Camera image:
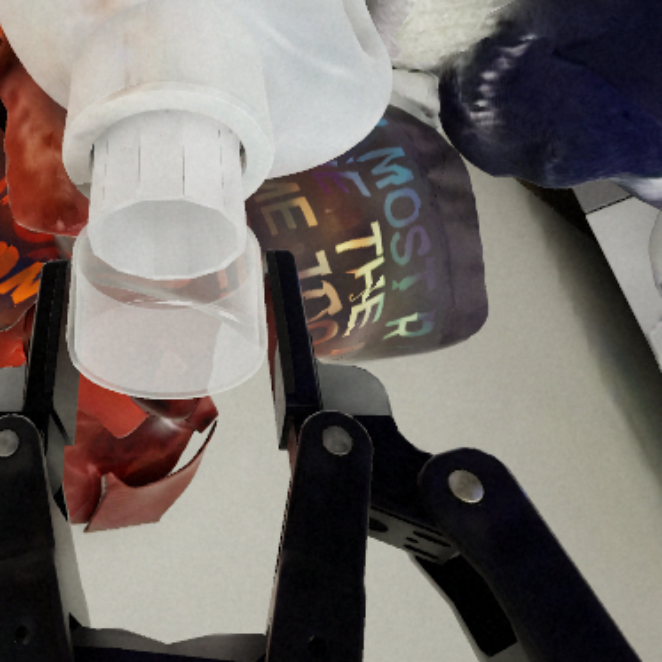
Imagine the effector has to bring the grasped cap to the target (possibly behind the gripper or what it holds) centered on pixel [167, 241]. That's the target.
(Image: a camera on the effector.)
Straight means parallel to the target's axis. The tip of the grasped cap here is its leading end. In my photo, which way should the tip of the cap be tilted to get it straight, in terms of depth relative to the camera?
Toward the camera
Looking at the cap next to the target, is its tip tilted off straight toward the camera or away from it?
Its tip is tilted off away from the camera.
